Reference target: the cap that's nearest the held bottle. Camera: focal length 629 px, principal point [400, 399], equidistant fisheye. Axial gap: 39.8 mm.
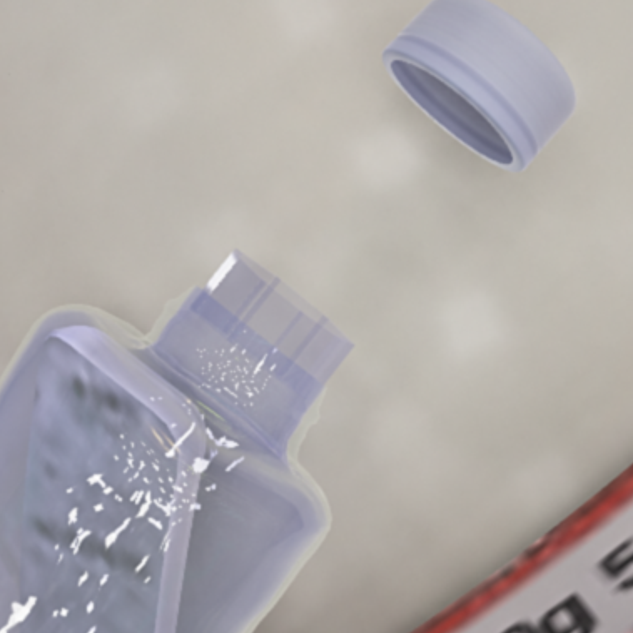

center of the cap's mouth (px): [451, 112]
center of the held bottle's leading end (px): [292, 296]
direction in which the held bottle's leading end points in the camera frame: [0.62, -0.79, 0.06]
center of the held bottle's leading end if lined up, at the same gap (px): [299, 294]
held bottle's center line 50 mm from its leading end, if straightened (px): [132, 515]

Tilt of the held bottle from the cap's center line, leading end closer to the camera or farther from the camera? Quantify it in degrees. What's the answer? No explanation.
farther, 14 degrees

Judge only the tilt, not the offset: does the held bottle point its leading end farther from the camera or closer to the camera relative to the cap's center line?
farther

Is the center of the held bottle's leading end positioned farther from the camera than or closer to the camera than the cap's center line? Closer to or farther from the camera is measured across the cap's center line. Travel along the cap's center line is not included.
closer

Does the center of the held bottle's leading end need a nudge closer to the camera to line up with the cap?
no
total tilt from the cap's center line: 14 degrees
